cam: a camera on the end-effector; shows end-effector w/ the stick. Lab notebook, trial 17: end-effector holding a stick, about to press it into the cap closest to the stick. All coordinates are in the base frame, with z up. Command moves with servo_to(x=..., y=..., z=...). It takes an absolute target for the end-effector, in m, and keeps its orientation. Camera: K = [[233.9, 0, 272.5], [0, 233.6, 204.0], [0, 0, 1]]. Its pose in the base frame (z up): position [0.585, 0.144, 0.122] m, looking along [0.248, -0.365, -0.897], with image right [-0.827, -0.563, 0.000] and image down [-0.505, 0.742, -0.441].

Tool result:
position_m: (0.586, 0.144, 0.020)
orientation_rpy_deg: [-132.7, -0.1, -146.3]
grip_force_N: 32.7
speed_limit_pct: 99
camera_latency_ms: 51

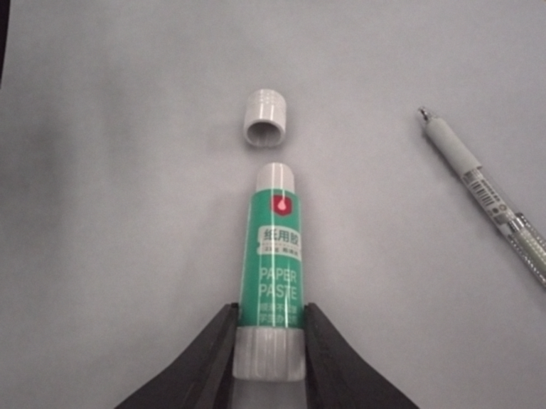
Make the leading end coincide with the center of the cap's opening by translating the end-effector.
servo_to(x=0.608, y=0.124, z=0.018)
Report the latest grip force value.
32.7 N
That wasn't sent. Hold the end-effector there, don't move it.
servo_to(x=0.586, y=0.144, z=0.020)
